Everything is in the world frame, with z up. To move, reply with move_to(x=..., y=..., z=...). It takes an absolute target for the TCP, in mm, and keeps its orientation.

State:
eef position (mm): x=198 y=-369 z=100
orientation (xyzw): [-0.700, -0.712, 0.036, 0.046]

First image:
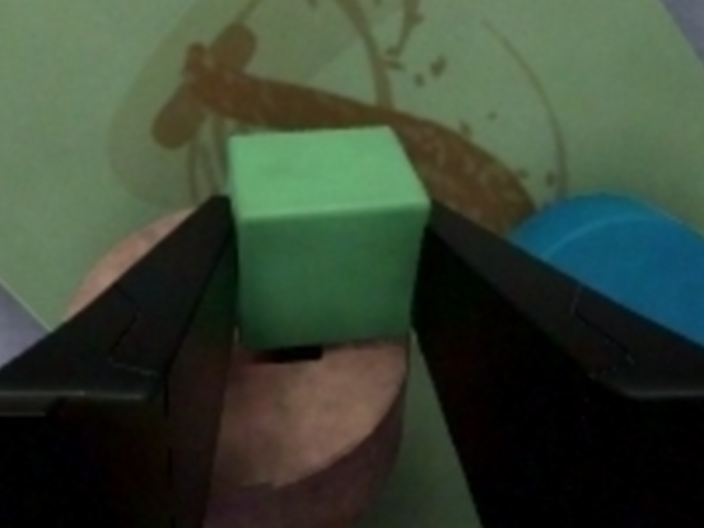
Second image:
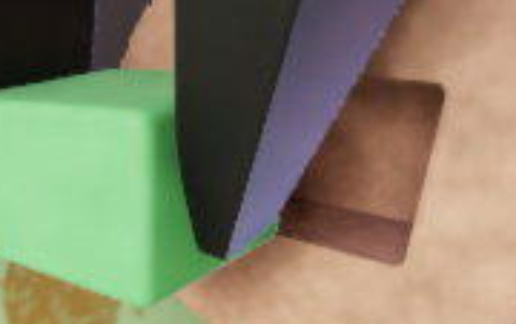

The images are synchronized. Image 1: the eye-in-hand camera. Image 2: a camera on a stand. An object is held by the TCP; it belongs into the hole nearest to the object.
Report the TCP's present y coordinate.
-369 mm
